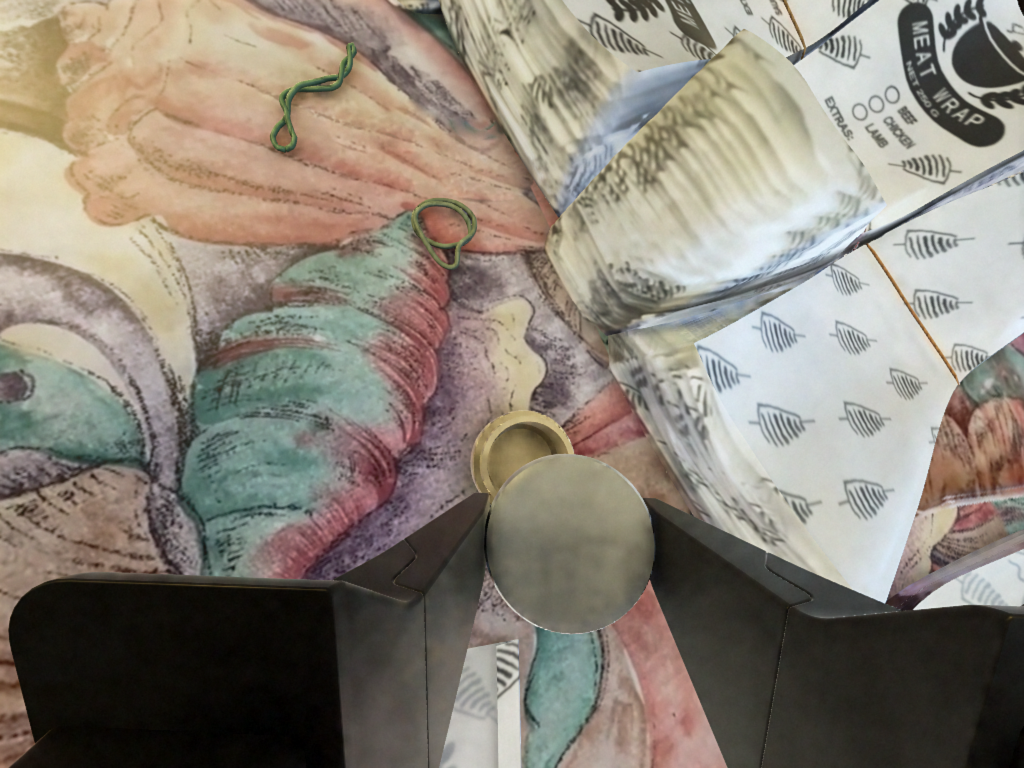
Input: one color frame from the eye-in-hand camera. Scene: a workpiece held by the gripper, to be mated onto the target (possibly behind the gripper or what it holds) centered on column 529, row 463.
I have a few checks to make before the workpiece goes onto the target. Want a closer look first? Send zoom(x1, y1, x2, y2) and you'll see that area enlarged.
zoom(370, 330, 670, 630)
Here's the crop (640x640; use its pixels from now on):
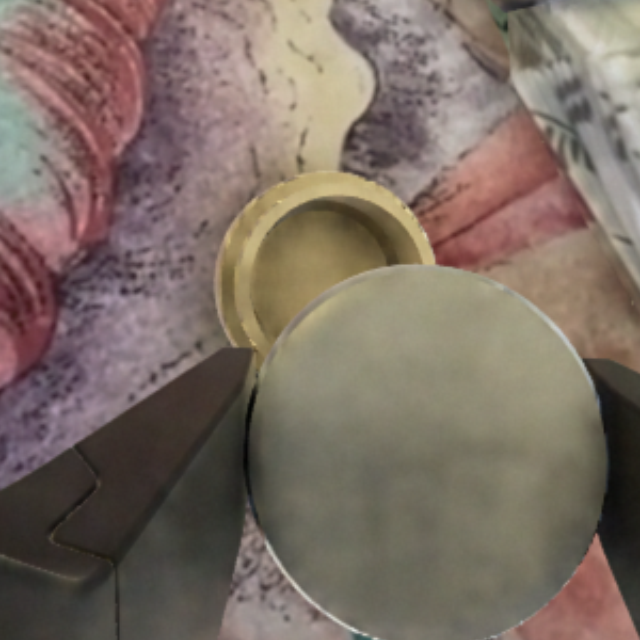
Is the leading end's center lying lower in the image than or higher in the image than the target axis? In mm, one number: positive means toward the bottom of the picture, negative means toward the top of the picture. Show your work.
Leading end at (418, 437), target at (339, 285)
Gap along the axis ≈ 40.3 mm
Pushed straight on, it lands at (342, 384)
Its miss has a component of 99.2 px toward the bottom of the picture
Scale that way ≈ 6.3 px/mm
Offset = 99.2 / 6.3 = 15.7 mm
Final answer: 15.7
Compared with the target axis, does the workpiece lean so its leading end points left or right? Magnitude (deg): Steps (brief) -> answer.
Leading end at (418, 437)
10 mm back along its center line: (428, 457)
If it were straight, that would be at (447, 457)
The difference has a component of 18.0 px left
At about 9.21 px/mm, that's 18.0 / 9.21 = 2.0 mm
Its tail end leans asin(2.0 / 10) = 12° that way, so its leading end points right
Final answer: 12° right
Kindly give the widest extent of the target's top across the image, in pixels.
209
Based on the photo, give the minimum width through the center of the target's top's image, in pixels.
199
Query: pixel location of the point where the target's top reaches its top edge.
(338, 182)
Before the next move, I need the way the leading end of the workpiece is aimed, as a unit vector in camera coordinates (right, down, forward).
[0.02, 0.17, 0.99]
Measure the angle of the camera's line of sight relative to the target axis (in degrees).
12
